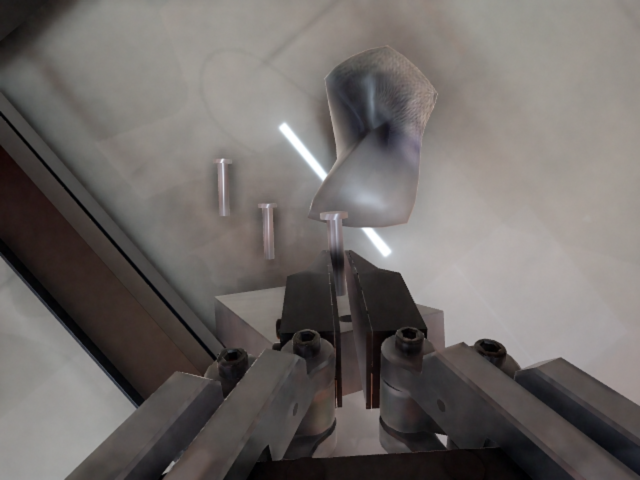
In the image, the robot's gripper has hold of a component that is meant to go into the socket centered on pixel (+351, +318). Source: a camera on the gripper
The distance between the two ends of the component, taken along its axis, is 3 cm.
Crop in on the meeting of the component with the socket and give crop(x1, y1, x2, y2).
crop(270, 200, 420, 350)
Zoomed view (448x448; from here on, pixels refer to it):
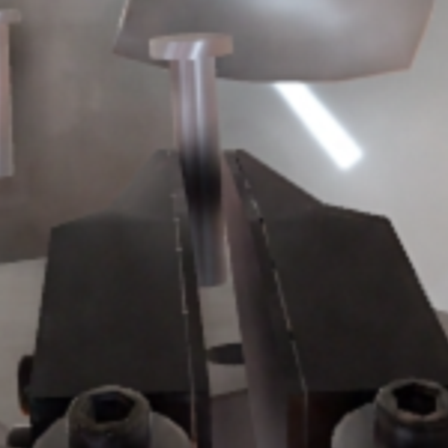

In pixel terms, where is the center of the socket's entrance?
[243, 353]

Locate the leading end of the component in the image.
[205, 280]

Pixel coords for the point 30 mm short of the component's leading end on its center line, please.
[190, 37]

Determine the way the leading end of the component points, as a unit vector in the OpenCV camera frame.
[0.07, 0.98, 0.16]

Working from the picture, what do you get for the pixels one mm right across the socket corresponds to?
8.7

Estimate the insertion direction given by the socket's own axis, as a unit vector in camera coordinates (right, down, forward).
[0.06, 1.00, 0.06]

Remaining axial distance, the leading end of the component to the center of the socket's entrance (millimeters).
6.7 mm

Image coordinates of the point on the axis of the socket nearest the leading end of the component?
[240, 295]

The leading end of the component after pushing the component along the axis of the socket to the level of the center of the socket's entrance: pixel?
[209, 334]

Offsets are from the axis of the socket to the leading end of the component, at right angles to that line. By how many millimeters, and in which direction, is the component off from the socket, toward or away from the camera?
9.5 mm away from the camera

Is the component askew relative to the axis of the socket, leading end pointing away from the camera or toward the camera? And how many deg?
Away, 6°
